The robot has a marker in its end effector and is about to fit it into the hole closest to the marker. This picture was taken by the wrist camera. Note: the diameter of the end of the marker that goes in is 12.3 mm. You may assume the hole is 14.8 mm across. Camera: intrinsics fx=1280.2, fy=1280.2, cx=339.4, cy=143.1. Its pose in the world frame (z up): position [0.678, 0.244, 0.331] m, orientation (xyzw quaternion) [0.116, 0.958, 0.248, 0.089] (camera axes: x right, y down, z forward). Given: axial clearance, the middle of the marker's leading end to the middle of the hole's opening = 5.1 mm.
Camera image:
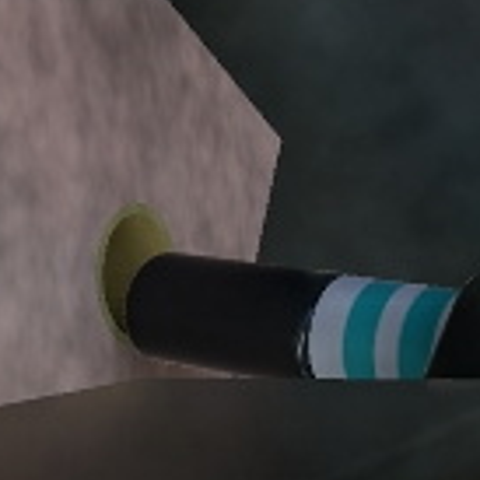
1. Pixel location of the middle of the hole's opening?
(138, 275)
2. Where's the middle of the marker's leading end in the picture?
(154, 304)
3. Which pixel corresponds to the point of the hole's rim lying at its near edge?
(102, 275)
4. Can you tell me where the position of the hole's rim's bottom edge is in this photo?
(139, 338)
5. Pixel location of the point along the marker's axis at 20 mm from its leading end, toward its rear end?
(295, 326)
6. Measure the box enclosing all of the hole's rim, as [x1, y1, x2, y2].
[102, 213, 171, 338]
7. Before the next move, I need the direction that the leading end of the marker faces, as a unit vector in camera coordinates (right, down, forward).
[-0.83, -0.04, 0.56]
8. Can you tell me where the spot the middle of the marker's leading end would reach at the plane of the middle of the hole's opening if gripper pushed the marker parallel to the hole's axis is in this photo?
(116, 305)
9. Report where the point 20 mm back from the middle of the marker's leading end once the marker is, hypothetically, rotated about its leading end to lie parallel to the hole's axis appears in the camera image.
(312, 301)
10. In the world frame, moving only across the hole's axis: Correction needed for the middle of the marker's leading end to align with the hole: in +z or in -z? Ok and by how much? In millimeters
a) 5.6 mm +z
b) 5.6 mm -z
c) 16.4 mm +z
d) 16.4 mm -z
b
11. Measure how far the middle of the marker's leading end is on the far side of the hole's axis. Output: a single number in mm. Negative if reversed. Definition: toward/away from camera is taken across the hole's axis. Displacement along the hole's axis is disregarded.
-4.6
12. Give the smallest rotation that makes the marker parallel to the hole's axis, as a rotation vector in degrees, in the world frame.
[0, -12, 0]
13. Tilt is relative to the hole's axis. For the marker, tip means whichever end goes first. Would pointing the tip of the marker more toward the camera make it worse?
No
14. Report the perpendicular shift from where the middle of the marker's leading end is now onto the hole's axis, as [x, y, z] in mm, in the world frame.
[-1.2, 0.0, -5.6]
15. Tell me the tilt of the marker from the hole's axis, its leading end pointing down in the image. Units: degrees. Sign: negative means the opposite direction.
-7
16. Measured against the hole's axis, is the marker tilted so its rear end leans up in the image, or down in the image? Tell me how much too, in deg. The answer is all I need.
7 degrees down
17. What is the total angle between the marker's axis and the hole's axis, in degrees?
12
